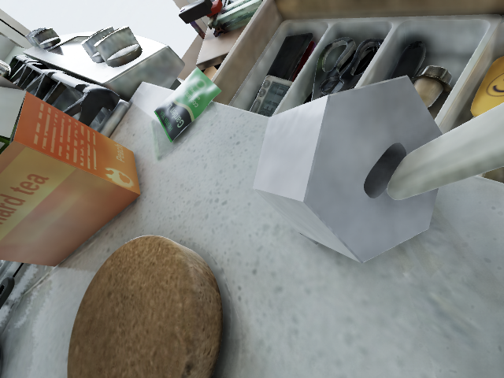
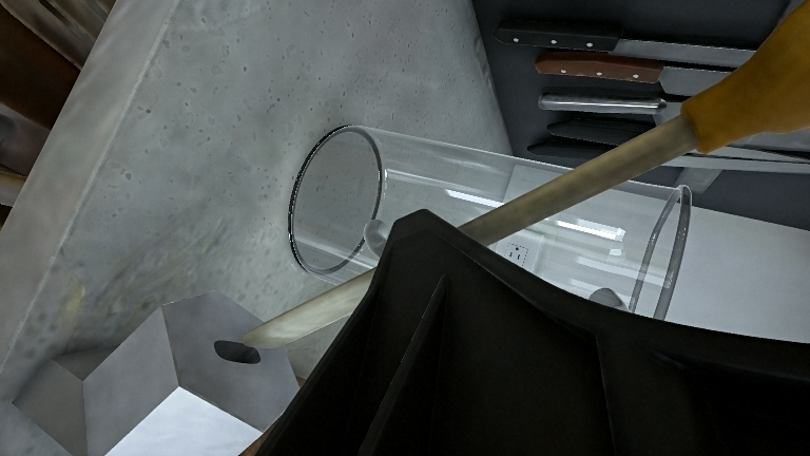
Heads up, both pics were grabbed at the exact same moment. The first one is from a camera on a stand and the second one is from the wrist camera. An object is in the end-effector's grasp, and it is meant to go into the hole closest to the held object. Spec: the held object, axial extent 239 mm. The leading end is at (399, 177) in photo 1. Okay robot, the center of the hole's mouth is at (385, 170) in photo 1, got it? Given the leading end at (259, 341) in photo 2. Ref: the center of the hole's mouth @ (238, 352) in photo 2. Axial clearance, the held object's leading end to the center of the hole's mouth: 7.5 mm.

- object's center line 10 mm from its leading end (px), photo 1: (427, 166)
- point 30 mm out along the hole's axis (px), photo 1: (499, 174)
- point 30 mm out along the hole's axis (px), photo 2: (295, 299)
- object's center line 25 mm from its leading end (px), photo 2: (304, 319)
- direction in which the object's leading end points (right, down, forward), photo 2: [-0.78, 0.43, 0.46]
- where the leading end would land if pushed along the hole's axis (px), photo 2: (245, 354)
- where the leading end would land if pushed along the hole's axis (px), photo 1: (379, 176)

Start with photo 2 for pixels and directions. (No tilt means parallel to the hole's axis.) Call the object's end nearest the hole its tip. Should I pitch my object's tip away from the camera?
No.

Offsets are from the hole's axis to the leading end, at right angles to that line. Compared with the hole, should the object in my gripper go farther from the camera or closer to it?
It should go closer to the camera.

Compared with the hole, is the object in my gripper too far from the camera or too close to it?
It's too far from the camera.
